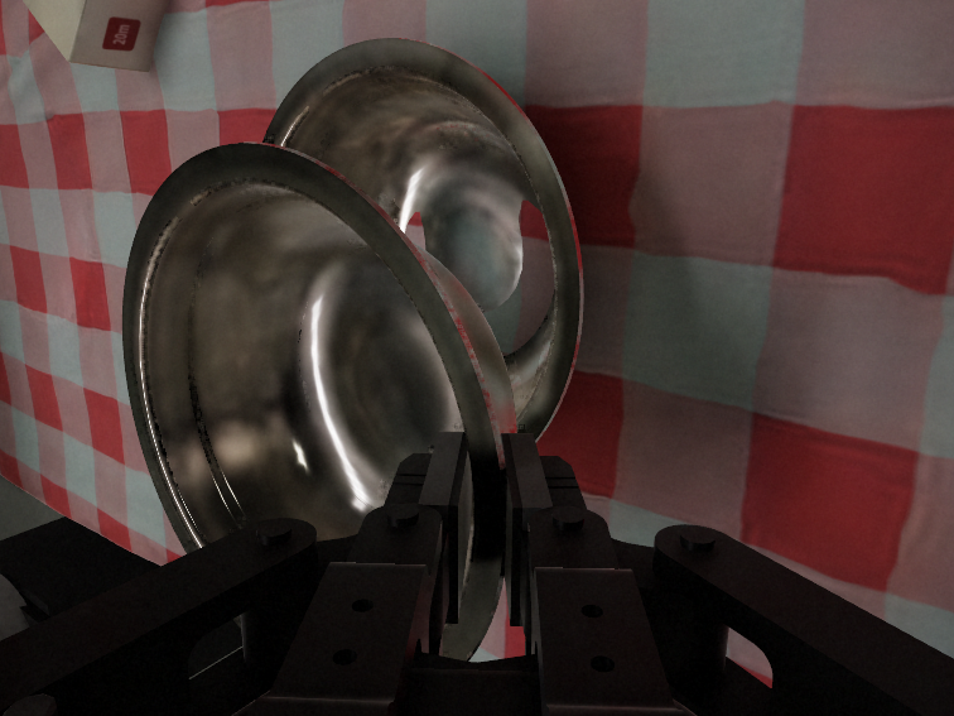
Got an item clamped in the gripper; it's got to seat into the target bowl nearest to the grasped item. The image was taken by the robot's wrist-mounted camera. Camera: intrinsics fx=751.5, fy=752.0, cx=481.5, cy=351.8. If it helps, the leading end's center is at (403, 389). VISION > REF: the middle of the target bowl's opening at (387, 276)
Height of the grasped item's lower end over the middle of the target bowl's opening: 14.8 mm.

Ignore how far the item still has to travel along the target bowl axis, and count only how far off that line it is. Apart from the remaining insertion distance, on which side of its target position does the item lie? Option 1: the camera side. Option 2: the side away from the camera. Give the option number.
1
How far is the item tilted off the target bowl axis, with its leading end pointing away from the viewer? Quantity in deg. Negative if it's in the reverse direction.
-0.5
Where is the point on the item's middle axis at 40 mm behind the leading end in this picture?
(287, 433)
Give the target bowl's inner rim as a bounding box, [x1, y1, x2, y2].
[261, 63, 556, 467]
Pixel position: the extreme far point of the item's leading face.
(324, 405)
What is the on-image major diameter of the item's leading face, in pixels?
258 px
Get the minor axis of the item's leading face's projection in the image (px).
177 px
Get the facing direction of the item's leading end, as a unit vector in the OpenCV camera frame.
[0.61, -0.23, 0.76]
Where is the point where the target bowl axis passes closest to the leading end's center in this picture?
(350, 284)
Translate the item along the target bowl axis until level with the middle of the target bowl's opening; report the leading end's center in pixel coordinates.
(437, 376)
